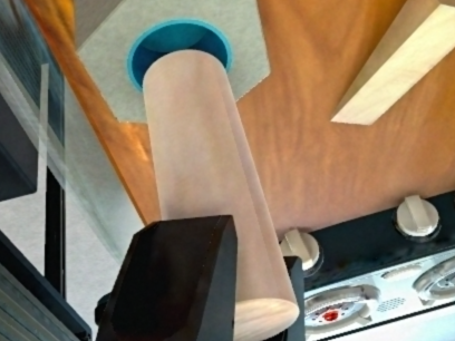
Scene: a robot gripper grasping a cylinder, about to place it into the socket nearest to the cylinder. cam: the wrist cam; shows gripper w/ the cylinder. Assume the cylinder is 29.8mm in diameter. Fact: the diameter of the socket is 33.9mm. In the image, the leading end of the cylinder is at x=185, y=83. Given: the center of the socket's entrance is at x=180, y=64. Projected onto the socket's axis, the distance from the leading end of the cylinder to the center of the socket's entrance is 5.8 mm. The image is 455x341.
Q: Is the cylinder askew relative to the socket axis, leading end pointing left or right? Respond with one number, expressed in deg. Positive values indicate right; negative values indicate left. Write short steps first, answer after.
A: Leading end at x=185, y=83
50 mm back along its center line: x=211, y=198
If it were straight, that would be at x=212, y=197
The difference has a component of 1.0 px left
At about 3.45 px/mm, that's 1.0 / 3.45 = 0.3 mm
Its rear end leans asin(0.3 / 50) = 0° that way
Answer: 0
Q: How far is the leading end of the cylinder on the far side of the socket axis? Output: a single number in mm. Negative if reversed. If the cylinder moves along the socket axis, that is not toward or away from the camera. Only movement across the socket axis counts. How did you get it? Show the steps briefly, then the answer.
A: Leading end at x=185, y=83, socket at x=180, y=64
Gap along the axis ≈ 5.8 mm
Pushed straight in, it lands at x=182, y=72
Its miss has a component of 8.5 px to the far side
Scale that way ≈ 2.17 px/mm
Offset = 8.5 / 2.17 = 3.9 mm
Answer: 3.9
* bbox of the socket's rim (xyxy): [132, 23, 227, 99]
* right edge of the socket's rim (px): x=227, y=53
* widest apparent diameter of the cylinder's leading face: 85 px
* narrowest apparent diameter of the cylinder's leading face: 63 px
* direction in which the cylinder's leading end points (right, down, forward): [-0.20, -0.76, 0.61]
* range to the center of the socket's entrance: 17.8 cm
